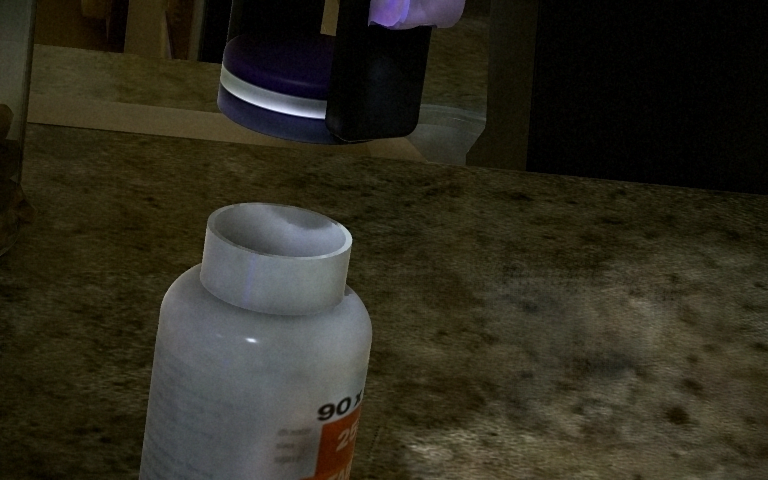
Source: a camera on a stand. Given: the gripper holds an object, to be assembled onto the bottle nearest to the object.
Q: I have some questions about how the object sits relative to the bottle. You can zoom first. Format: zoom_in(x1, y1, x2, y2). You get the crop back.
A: zoom_in(130, 0, 500, 370)
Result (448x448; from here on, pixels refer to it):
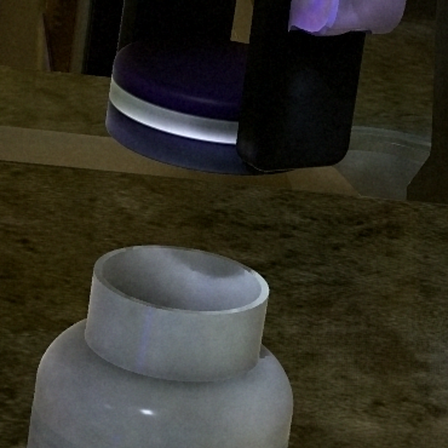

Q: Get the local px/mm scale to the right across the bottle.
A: 5.2

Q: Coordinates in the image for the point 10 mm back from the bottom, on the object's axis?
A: (218, 88)

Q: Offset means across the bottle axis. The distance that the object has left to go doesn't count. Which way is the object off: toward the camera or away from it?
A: Away from the camera, 1 mm.

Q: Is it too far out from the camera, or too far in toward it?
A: Too far out from the camera, 1 mm.

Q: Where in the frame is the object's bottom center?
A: (211, 139)

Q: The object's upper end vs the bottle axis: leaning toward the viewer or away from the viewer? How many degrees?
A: 0°

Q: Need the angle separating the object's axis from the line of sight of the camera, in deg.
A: 72

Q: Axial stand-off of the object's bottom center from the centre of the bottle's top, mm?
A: 28 mm

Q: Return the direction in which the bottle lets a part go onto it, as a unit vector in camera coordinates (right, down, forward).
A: [-0.15, 0.92, 0.36]

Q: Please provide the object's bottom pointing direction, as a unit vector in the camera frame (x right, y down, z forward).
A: [-0.15, 0.92, 0.37]

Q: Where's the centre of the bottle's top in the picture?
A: (181, 278)

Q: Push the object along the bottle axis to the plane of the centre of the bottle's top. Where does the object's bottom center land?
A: (190, 277)

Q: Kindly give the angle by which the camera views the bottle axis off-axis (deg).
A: 68

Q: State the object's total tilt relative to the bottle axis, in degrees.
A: 0
